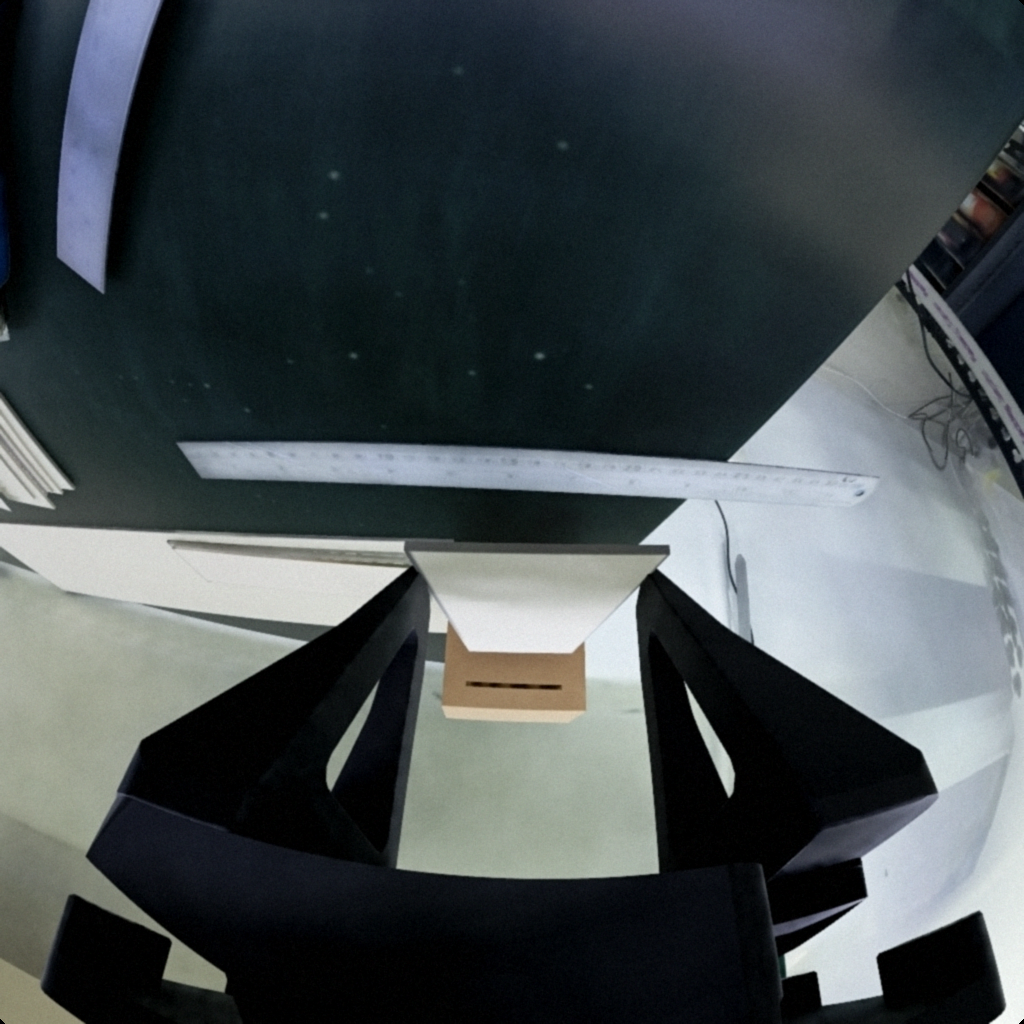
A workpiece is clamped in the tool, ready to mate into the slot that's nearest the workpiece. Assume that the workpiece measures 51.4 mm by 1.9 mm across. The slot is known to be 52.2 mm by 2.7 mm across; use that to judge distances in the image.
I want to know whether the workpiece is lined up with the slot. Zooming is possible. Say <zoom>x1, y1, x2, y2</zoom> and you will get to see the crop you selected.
<zoom>430, 430, 840, 840</zoom>
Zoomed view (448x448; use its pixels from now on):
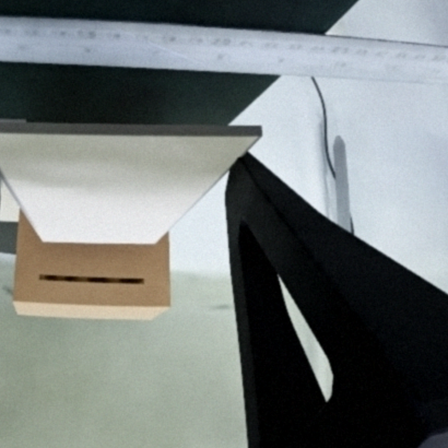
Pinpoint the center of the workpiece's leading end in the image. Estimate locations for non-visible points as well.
(99, 241)
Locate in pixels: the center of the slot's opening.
(91, 279)
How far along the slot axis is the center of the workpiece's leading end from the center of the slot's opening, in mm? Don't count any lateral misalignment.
Unclear when looking along the axis: probably 1 to 29 mm. A side view would settle it.
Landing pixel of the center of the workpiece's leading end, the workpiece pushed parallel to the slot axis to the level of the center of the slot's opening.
(94, 253)
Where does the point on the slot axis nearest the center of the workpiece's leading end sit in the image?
(96, 269)
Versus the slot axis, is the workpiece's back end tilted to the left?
yes
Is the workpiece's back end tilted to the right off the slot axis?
no
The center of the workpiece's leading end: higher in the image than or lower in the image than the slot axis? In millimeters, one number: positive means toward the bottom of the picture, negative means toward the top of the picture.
-13
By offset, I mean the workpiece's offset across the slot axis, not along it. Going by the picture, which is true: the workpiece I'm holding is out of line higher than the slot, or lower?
higher
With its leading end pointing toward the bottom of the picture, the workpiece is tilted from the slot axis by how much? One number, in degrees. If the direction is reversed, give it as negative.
-8.2
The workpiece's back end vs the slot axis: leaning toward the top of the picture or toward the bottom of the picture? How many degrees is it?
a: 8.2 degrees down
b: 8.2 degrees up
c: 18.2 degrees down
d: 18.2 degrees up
a
